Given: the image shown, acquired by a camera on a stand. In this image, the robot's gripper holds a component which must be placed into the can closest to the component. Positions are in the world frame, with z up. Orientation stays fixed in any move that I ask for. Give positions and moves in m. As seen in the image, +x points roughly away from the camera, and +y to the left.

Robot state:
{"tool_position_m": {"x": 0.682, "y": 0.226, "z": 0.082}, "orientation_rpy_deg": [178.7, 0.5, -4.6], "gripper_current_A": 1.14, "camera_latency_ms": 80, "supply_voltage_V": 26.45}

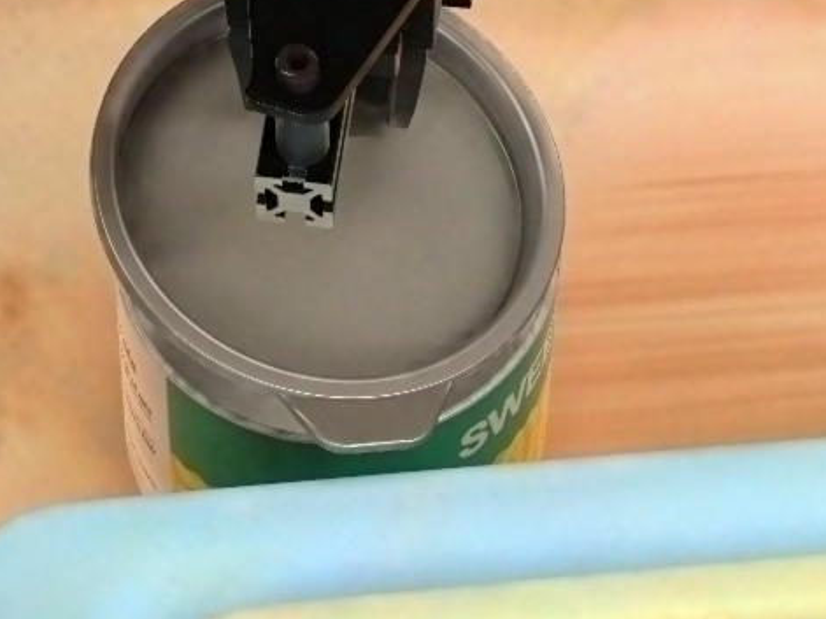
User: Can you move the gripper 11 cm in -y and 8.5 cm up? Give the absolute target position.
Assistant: {"x": 0.682, "y": 0.116, "z": 0.167}
